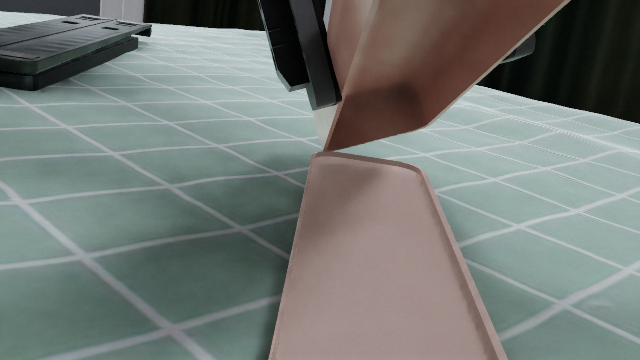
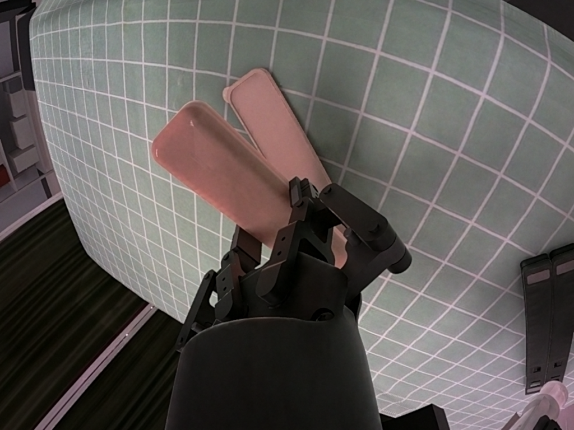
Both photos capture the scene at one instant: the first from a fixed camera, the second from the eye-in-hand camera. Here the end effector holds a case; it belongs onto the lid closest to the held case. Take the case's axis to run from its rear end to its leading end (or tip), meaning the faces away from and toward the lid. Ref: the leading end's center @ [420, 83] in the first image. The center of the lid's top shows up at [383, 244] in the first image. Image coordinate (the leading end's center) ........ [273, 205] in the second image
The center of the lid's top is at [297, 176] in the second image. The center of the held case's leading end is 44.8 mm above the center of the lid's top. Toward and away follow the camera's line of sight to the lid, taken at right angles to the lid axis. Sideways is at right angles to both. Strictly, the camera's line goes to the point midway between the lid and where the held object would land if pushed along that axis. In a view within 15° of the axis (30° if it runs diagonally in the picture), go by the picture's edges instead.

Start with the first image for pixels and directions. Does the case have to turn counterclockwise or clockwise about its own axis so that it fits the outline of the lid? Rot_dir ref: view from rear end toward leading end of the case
clockwise
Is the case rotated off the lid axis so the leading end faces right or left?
right
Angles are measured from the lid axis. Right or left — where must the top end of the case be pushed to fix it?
It must be pushed to the right.
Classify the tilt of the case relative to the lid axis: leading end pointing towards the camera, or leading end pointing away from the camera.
towards
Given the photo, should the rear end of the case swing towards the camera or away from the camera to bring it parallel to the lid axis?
towards
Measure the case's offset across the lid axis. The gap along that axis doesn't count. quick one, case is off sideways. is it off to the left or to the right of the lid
to the right
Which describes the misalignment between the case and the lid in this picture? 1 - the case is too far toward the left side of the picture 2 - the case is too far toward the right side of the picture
2
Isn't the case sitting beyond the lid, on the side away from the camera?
Yes
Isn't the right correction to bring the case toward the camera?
Yes
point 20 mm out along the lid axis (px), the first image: [396, 175]
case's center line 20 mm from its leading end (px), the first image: [400, 12]
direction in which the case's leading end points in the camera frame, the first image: [0.25, 0.96, -0.09]
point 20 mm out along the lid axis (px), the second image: [287, 187]
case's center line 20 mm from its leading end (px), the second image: [276, 223]
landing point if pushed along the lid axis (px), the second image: [297, 180]
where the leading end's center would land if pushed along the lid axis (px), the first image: [390, 241]
